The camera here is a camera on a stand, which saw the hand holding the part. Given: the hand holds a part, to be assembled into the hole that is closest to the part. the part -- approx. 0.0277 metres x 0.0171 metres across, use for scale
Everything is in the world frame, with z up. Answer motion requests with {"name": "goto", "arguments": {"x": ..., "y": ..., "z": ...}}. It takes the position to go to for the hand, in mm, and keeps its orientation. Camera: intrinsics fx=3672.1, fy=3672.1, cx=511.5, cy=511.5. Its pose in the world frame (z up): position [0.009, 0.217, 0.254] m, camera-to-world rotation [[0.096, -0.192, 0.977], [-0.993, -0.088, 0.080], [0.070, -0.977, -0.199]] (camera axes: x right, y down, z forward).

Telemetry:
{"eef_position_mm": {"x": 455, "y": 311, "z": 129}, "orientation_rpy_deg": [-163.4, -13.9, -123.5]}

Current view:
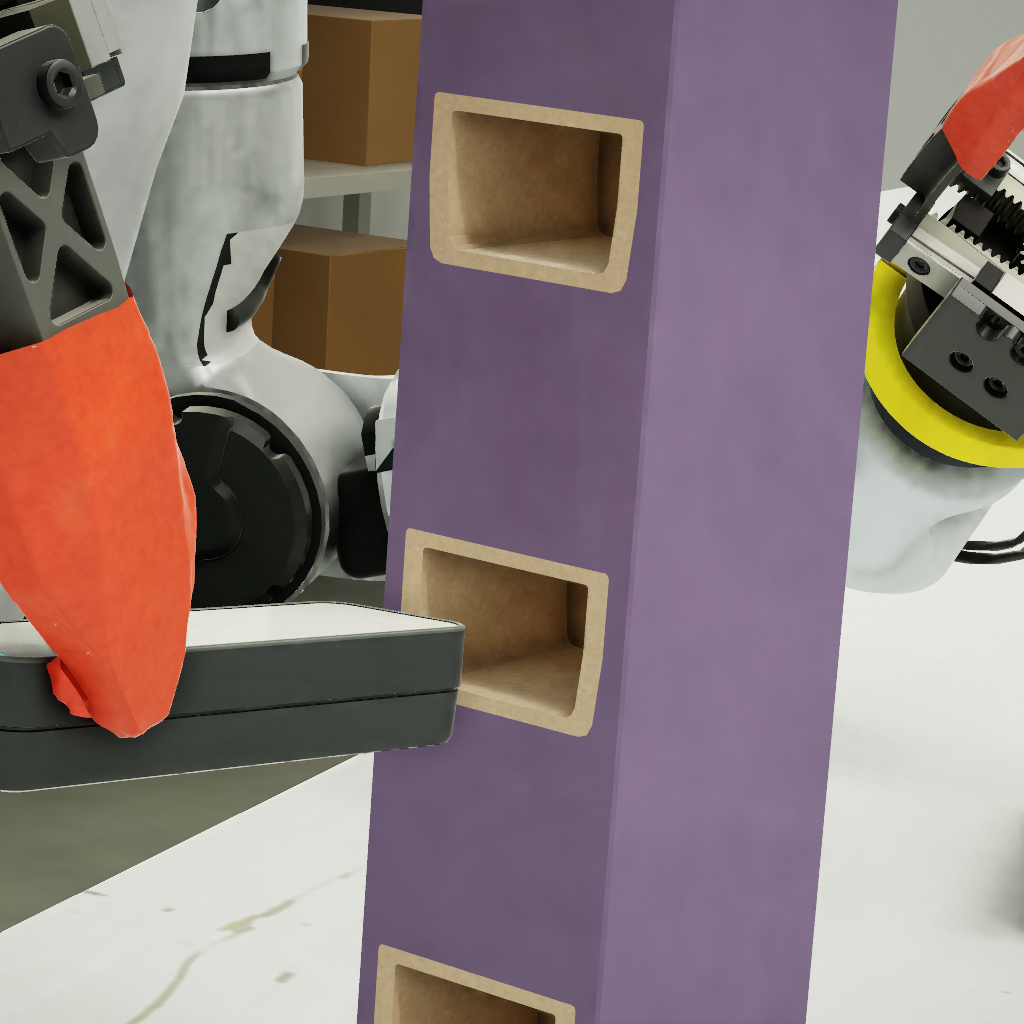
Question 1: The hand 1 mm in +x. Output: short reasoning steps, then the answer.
Now at {"x": 455, "y": 311, "z": 129}
Move by {"x": 1, "y": 0, "z": 0}
x: 455 + 1 = 456
y: 311 + 0 = 311
z: 129 + 0 = 129
Answer: {"name": "goto", "arguments": {"x": 456, "y": 311, "z": 129}}

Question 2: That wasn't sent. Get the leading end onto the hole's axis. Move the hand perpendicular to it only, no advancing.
{"name": "goto", "arguments": {"x": 455, "y": 312, "z": 131}}
